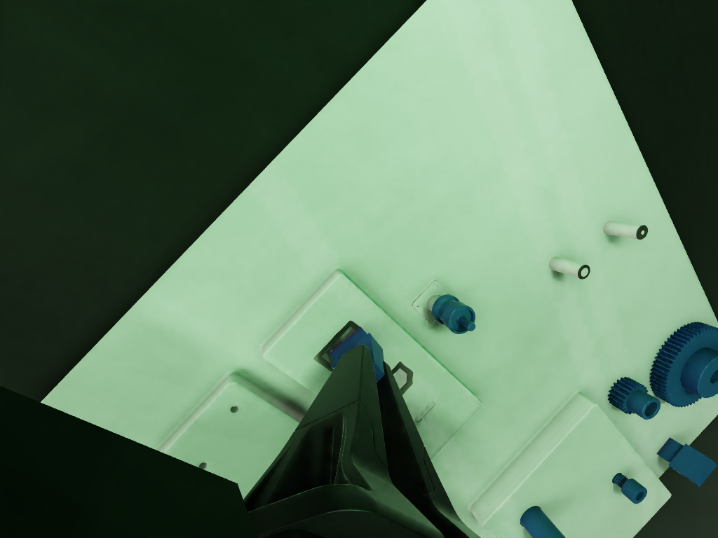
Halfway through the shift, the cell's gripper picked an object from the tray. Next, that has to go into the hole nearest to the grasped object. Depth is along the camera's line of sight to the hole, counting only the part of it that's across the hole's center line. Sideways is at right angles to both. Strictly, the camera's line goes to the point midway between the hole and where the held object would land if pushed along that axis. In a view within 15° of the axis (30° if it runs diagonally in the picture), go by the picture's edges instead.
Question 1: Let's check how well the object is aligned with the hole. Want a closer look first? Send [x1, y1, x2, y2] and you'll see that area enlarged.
[310, 290, 410, 390]
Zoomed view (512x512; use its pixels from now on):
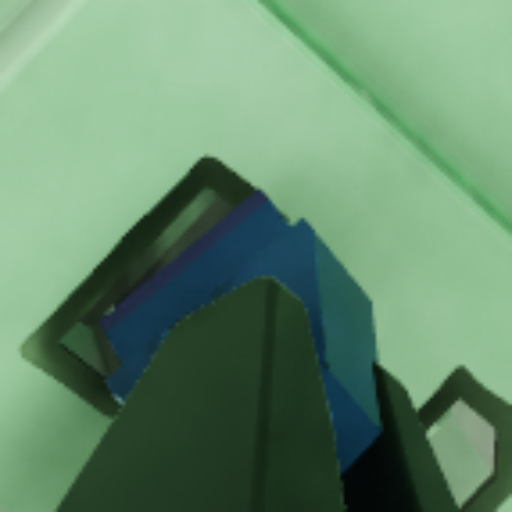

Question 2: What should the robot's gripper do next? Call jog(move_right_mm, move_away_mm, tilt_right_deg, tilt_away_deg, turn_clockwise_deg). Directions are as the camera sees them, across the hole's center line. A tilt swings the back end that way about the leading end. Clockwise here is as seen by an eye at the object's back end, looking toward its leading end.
jog(-3.5, 0.1, -1, -4, -8)

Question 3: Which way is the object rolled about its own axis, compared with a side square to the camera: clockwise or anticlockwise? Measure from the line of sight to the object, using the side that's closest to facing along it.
anticlockwise

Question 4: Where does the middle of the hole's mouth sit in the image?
(160, 287)

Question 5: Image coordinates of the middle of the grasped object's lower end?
(200, 276)

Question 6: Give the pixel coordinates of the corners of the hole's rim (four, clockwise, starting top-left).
(207, 184), (263, 232), (115, 388), (56, 343)

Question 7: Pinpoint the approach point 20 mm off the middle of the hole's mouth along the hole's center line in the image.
(220, 405)

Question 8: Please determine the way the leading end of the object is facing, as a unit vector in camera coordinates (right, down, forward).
[-0.33, -0.30, 0.90]

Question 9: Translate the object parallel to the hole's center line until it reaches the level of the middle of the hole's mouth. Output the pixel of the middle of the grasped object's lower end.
(194, 267)

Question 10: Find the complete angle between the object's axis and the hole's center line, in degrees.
4.0°
